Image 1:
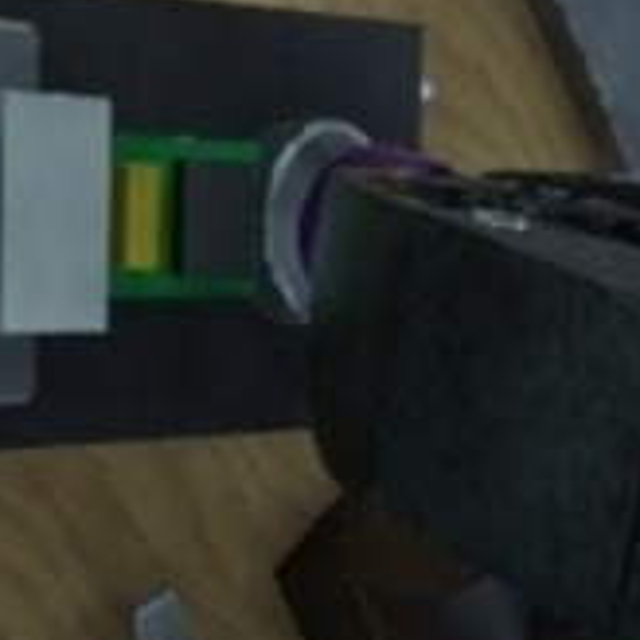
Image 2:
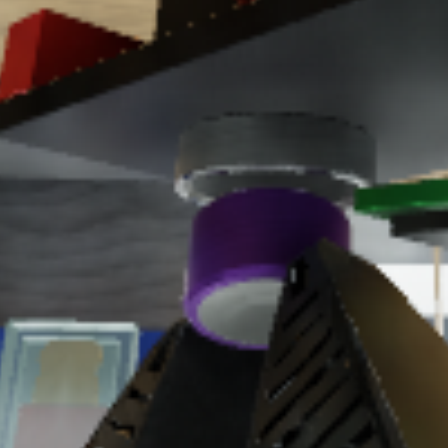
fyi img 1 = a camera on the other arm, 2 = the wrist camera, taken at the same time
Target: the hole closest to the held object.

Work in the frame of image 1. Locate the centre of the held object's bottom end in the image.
[360, 223]
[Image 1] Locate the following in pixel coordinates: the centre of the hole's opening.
[331, 222]
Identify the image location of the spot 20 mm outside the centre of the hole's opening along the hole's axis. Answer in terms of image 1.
[479, 223]
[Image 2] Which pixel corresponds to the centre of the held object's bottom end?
[272, 227]
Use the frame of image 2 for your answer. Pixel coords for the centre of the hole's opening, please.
[276, 192]
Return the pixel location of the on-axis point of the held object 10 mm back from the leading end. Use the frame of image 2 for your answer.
[267, 314]
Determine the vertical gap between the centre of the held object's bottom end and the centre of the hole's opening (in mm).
4 mm
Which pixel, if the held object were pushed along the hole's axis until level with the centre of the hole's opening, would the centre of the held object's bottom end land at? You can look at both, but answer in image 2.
[273, 192]
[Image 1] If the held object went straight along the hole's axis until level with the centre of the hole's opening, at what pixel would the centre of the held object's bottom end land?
[333, 223]
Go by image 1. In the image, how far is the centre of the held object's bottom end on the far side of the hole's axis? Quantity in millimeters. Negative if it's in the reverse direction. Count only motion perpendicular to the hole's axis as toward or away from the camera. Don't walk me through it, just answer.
0
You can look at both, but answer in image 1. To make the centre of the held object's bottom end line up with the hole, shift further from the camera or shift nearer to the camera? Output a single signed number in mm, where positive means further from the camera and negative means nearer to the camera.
0
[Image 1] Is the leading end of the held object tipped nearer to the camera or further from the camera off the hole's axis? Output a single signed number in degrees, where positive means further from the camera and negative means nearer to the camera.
15
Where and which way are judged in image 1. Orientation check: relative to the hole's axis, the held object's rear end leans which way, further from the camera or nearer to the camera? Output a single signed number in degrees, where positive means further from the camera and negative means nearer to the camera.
-15
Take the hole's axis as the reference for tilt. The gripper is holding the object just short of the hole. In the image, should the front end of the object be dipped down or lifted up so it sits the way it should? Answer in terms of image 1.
down
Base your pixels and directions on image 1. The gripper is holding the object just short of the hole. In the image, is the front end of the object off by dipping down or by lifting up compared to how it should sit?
up
